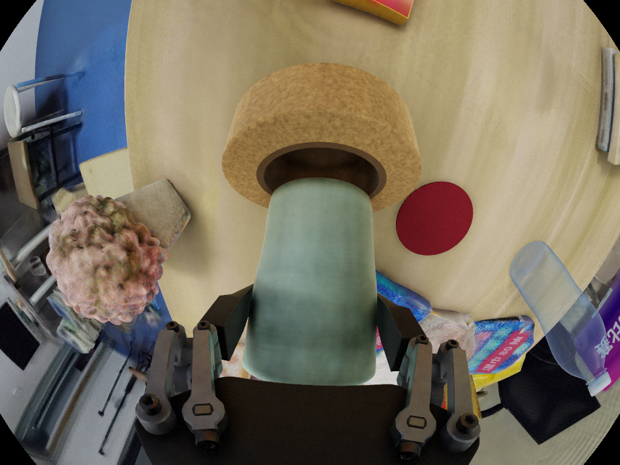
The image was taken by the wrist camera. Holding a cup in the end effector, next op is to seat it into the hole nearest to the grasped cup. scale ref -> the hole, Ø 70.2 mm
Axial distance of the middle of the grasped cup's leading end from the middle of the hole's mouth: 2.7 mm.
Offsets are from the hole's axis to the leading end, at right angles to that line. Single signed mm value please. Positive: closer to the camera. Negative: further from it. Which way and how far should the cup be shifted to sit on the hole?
17
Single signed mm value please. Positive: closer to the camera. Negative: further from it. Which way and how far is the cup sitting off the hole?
-17
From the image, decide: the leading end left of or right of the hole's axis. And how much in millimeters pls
0 mm
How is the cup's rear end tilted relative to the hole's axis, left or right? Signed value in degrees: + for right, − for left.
-1.2
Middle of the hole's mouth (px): [321, 182]
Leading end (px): [321, 198]
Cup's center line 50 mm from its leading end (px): [316, 273]
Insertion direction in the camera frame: [0.05, -0.95, 0.31]
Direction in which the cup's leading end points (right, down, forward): [0.07, -0.96, 0.27]
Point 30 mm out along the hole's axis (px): [319, 228]
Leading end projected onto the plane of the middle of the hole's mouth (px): [321, 194]
